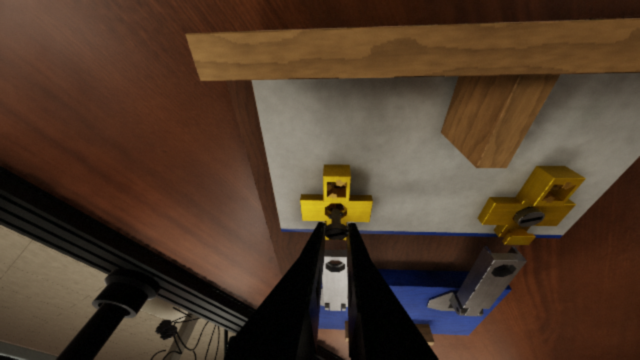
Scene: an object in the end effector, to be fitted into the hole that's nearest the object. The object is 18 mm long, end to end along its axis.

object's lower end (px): (335, 210)
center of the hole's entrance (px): (335, 211)
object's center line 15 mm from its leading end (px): (336, 229)
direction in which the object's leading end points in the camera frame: [0.03, -0.74, 0.67]

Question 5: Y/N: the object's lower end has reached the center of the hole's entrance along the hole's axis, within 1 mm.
yes
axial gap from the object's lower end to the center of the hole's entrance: 0.5 mm
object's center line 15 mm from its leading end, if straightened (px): (335, 226)
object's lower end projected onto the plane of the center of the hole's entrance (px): (335, 209)

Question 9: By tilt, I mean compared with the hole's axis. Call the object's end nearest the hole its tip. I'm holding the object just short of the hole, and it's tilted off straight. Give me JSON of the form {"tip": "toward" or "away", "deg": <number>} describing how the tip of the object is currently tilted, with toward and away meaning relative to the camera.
{"tip": "toward", "deg": 12}

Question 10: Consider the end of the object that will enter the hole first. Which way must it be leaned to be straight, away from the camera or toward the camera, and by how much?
Away from the camera, 12°

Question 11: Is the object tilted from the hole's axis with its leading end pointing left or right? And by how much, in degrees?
left, 1°

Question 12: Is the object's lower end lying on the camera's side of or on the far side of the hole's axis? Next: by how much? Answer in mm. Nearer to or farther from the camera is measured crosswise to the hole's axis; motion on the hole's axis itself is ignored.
camera's side, 1.9 mm

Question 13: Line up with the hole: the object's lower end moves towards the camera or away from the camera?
away
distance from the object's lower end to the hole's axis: 1.9 mm
